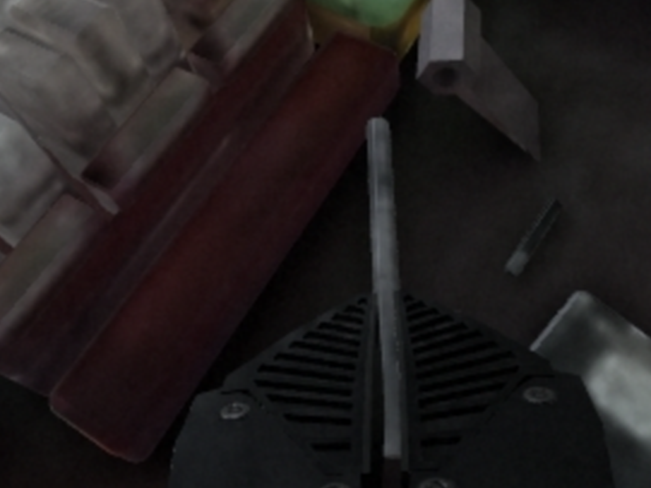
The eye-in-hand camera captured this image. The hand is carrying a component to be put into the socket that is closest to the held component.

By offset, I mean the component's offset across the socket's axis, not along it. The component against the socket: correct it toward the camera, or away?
toward the camera
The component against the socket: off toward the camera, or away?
away
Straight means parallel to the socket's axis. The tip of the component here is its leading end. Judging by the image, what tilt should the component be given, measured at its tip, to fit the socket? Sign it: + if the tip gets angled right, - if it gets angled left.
7°
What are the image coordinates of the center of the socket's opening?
(448, 78)
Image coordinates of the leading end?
(377, 122)
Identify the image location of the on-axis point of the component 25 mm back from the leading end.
(381, 197)
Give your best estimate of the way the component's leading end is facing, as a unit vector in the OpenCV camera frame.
[-0.03, -0.84, 0.55]
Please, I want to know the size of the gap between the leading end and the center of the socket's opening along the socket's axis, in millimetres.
12
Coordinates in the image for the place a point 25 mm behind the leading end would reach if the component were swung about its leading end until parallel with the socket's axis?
(369, 198)
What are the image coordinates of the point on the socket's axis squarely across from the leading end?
(446, 112)
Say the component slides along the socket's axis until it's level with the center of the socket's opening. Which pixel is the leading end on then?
(381, 89)
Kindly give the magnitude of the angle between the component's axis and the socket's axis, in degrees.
8
